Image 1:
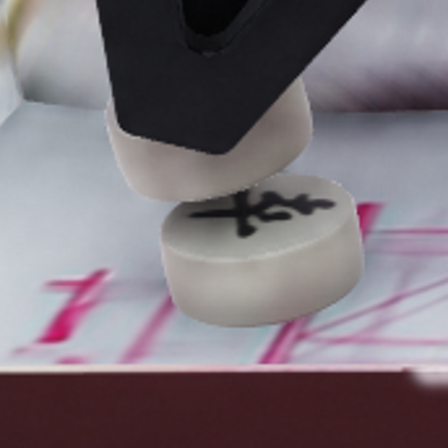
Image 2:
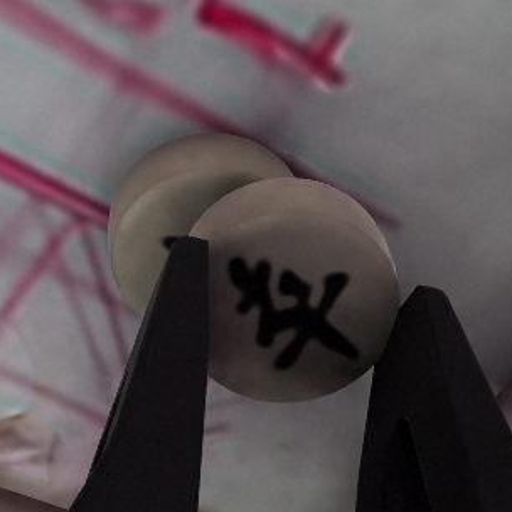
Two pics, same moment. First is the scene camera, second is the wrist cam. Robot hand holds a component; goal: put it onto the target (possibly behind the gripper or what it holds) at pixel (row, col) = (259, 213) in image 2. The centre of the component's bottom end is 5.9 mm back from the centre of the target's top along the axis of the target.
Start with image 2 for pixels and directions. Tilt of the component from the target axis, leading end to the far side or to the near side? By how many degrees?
far side, 7°
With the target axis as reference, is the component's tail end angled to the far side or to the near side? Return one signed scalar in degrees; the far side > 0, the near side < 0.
-7
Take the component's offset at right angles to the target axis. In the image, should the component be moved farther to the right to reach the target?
No
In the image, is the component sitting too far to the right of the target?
Yes
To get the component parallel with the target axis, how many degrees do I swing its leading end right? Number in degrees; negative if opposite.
0
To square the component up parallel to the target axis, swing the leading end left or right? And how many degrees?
0°
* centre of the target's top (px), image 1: (256, 212)
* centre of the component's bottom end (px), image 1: (220, 154)
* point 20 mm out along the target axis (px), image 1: (231, 73)
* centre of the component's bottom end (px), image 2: (282, 271)
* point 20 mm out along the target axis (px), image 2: (226, 358)
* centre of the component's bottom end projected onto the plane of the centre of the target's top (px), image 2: (277, 245)
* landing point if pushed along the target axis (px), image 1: (227, 194)
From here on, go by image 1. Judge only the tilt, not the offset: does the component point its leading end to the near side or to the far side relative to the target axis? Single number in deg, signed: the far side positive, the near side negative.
3
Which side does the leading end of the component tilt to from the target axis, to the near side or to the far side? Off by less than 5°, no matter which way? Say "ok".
ok
